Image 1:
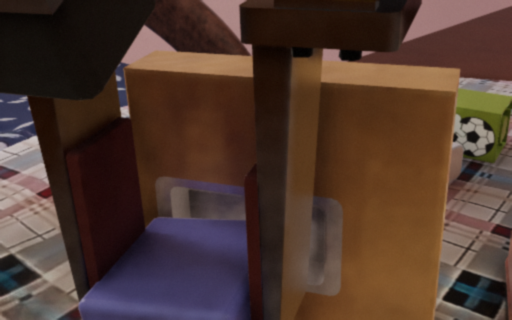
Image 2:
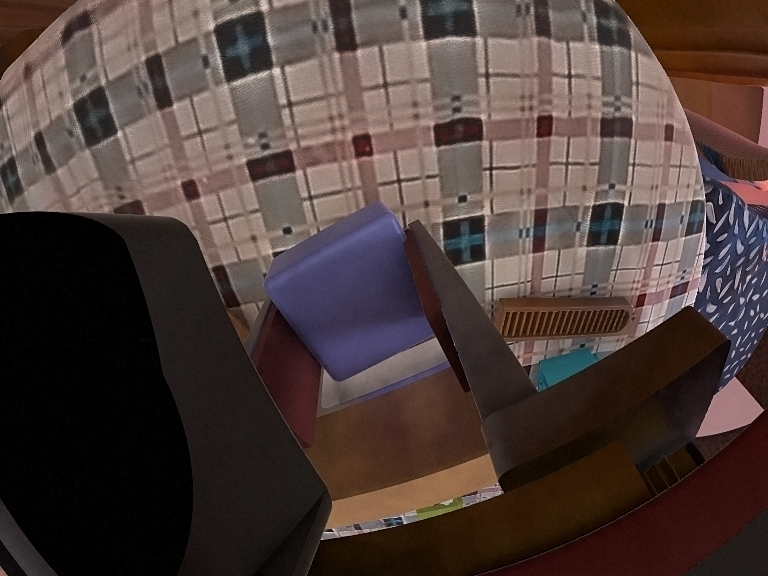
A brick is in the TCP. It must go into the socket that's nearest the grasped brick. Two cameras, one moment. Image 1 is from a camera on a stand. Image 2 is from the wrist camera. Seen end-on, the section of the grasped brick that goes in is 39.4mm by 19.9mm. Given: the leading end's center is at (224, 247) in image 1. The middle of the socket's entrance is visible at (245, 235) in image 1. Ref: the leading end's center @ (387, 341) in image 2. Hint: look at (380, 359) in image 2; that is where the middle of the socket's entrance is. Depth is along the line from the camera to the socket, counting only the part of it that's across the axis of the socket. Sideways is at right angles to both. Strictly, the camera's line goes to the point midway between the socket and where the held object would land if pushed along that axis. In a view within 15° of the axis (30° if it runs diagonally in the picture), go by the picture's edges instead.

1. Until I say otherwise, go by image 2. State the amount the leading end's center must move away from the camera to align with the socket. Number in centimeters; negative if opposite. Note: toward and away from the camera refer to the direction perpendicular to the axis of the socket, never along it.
-0.04
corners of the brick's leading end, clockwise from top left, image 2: (333, 351), (431, 299), (450, 328), (337, 386)
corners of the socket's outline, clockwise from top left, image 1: (169, 185), (325, 206), (324, 287), (177, 261)
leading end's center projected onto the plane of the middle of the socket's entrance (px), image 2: (392, 350)
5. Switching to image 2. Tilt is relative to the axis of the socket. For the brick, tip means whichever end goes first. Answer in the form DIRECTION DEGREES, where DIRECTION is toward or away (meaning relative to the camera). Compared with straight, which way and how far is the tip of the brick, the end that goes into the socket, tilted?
toward 1.8
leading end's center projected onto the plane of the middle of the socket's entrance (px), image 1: (230, 238)
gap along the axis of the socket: 0.45 cm
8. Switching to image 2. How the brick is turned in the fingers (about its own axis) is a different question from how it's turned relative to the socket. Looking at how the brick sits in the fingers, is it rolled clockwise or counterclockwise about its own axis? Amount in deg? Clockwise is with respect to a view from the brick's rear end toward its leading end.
7.6° counterclockwise
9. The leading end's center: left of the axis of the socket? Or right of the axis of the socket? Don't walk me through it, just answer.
right
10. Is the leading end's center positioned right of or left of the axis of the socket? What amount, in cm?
0.52 cm right
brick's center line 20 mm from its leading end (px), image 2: (357, 293)
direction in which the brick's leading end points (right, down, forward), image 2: [0.44, 0.78, 0.45]
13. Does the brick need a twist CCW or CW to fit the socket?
It needs a 7.4° twist CW.
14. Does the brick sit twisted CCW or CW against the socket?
It sits twisted 7.4° CCW.
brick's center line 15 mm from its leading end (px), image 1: (201, 279)
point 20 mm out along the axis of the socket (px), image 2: (350, 316)
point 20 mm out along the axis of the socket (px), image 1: (218, 276)
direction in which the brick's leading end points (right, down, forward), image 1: [0.33, -0.43, 0.84]
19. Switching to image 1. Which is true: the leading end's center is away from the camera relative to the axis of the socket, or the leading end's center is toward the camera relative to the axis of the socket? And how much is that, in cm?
0.42 cm away
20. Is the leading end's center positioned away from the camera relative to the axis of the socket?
yes
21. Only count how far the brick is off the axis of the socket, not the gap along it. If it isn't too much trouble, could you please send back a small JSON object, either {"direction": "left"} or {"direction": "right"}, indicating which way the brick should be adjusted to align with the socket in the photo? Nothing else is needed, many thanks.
{"direction": "right"}
